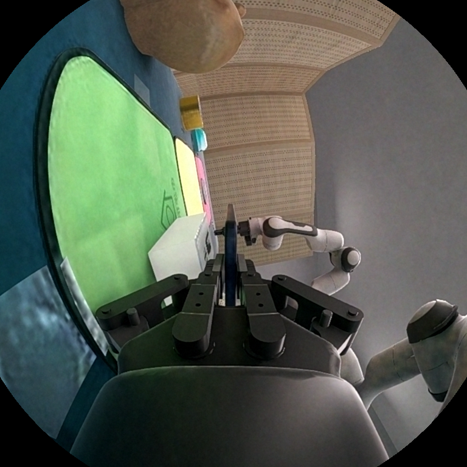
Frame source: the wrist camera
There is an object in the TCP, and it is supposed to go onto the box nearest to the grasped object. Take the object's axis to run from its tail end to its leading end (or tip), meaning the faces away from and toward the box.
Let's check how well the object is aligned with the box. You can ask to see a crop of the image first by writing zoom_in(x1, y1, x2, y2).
zoom_in(150, 200, 300, 350)
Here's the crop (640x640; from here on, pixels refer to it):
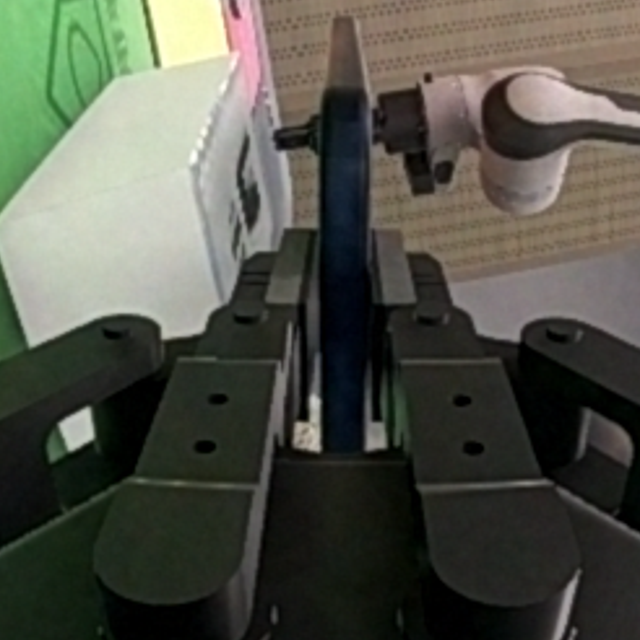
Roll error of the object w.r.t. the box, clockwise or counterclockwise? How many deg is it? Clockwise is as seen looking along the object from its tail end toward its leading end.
clockwise, 2°
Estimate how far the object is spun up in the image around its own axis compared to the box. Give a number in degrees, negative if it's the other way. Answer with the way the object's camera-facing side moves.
2
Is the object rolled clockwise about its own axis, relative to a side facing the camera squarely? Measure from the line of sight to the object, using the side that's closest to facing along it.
no
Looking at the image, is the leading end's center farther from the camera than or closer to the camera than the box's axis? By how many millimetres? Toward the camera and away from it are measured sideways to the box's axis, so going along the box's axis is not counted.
Hard to tell from this view: probably between 5.0 mm closer and 19.0 mm farther. A closer look or another angle would help.
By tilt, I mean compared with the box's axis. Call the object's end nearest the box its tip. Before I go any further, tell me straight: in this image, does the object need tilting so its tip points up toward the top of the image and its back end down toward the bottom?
No
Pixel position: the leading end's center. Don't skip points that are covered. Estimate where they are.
x=327, y=189
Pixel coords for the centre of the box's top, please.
x=245, y=203
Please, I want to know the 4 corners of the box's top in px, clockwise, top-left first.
x=240, y=49, x=273, y=225, x=258, y=440, x=191, y=160
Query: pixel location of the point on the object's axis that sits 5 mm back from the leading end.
x=345, y=189
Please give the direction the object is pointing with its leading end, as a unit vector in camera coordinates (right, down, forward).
[-1.00, -0.01, -0.02]
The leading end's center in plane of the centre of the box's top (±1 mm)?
no
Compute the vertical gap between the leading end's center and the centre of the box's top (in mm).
22.5 mm
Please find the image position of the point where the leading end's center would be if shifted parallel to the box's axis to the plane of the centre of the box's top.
x=247, y=202
